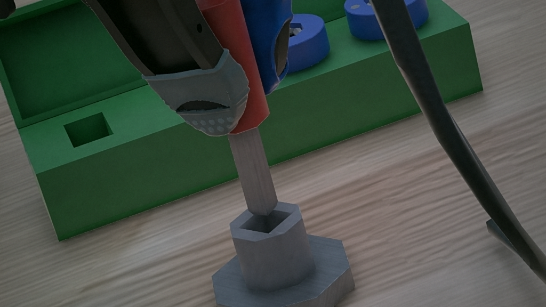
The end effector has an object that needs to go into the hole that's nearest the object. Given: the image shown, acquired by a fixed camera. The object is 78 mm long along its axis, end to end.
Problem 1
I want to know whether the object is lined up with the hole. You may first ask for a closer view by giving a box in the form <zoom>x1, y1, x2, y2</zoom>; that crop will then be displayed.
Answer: <zoom>190, 140, 330, 280</zoom>
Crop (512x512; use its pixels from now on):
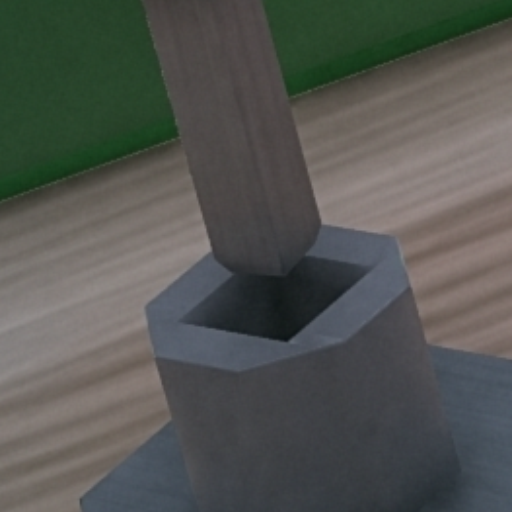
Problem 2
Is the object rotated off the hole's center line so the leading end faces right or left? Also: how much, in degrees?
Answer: 0°
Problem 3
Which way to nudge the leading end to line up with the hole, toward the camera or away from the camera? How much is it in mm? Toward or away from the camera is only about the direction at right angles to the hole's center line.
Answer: 2.9 mm toward
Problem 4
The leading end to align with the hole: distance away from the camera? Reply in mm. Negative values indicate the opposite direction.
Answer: -2.9
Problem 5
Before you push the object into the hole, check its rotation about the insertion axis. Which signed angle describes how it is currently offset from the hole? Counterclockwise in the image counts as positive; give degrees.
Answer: +9°
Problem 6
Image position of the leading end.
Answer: [273, 259]
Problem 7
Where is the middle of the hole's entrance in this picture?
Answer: [275, 294]
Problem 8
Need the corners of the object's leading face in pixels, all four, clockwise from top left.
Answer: [259, 237], [325, 241], [287, 282], [221, 278]
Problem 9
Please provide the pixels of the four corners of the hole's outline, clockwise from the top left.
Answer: [185, 319], [265, 252], [366, 269], [286, 338]
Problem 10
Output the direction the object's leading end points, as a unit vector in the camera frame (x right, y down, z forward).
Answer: [0.23, 0.87, 0.44]
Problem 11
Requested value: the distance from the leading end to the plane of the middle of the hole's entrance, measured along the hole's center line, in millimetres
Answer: 2.0
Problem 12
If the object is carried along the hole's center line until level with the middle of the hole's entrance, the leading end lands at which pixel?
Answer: [278, 278]
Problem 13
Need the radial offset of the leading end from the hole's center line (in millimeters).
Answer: 2.9
